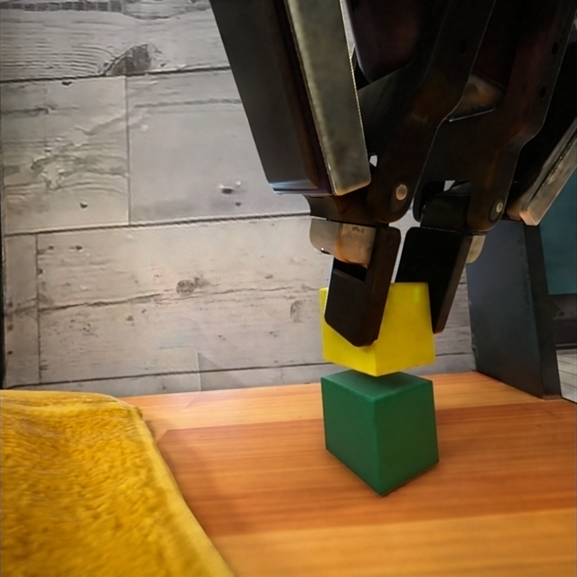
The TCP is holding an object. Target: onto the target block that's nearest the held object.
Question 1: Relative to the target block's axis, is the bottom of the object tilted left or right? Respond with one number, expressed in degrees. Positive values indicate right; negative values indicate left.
-0.8
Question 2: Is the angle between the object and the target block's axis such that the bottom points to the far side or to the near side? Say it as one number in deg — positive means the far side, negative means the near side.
-2.1
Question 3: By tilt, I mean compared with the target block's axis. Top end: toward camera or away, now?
away
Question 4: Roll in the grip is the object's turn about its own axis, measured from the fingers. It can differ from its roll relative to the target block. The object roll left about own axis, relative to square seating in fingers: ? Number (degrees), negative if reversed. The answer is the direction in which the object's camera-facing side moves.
-1.4
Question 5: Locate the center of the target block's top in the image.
(372, 378)
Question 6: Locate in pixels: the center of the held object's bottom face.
(375, 361)
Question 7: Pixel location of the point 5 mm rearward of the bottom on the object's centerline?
(375, 348)
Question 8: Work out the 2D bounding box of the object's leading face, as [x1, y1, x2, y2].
[322, 351, 436, 377]
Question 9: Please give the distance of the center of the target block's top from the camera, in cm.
10.9 cm
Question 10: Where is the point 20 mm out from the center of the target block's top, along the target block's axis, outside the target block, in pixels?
(368, 325)
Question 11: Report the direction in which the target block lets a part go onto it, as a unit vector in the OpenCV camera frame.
[0.07, 1.00, -0.02]
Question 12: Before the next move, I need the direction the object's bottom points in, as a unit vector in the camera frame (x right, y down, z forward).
[0.05, 1.00, -0.05]
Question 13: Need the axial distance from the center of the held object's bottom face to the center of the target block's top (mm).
6.0
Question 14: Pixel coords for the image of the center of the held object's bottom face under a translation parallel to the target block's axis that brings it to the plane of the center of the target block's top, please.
(377, 377)
